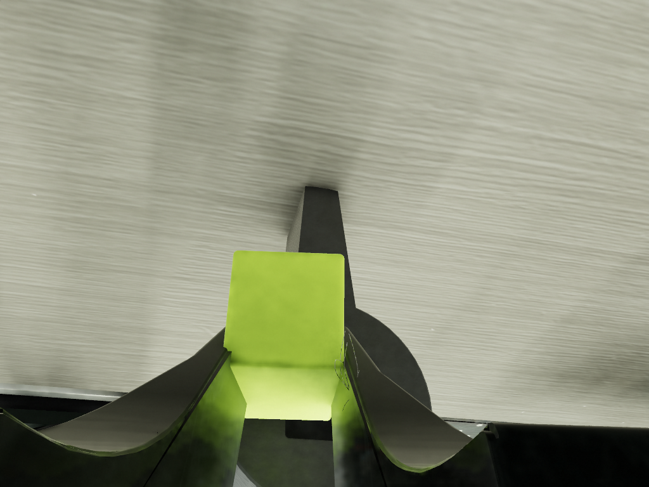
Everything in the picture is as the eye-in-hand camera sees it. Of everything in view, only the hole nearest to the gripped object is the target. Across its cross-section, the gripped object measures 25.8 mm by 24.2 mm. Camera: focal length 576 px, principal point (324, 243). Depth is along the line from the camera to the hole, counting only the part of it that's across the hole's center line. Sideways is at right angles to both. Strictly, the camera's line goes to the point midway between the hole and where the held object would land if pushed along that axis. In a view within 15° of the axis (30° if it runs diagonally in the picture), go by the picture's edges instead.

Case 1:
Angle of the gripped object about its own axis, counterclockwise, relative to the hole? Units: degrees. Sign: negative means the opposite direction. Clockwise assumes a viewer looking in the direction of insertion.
-1

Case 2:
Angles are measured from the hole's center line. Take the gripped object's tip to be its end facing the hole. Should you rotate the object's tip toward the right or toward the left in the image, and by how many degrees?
Toward the left, 7°

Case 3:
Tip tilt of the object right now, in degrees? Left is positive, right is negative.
-7°

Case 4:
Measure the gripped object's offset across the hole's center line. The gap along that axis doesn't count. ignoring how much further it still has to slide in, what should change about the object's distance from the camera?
make it farther

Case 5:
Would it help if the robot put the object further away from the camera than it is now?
Yes

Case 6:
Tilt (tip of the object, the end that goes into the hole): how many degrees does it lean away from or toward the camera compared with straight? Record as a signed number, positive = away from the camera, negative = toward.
14°

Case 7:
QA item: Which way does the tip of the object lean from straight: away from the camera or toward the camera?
The tip leans 14° away from the camera.

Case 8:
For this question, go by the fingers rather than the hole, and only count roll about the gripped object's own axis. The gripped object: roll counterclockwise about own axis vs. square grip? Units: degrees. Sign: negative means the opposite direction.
0
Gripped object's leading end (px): (289, 373)
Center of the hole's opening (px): (328, 394)
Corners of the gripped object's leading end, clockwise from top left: (249, 328), (332, 331), (330, 421), (242, 418)
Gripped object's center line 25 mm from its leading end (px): (287, 345)
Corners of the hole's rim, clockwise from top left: (286, 349), (366, 357), (372, 443), (285, 437)
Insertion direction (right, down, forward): [-0.26, 0.59, 0.77]
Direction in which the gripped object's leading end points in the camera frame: [-0.04, 0.48, 0.88]
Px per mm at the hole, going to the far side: 2.7
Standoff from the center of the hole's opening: 28.9 mm
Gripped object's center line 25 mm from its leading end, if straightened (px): (309, 332)
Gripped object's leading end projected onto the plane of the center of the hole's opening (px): (270, 410)
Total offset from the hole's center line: 20.7 mm
